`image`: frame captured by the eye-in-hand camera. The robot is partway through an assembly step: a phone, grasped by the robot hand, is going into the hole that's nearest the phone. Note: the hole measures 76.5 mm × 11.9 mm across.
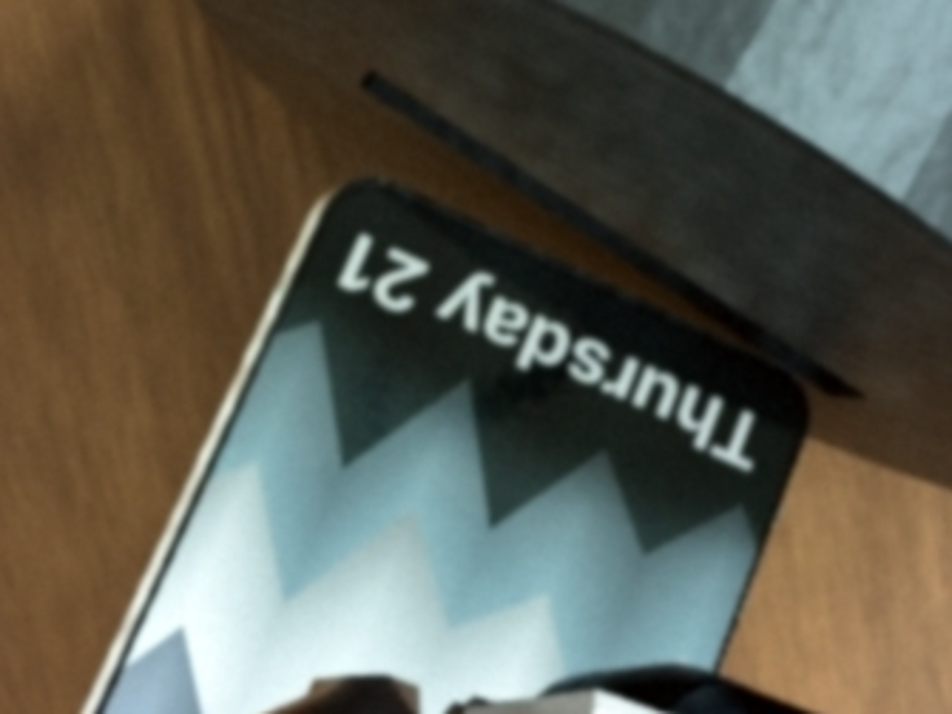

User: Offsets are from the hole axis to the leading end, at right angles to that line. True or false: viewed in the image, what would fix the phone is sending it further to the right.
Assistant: True

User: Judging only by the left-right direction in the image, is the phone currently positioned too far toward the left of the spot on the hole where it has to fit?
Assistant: Yes

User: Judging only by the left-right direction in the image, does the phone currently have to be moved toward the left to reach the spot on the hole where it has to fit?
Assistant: No

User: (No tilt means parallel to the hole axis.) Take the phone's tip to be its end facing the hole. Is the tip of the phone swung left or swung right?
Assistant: It's swung left.

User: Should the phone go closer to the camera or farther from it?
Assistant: Closer

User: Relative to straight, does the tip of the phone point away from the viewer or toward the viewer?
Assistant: toward

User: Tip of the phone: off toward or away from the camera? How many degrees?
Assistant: Toward, 2°
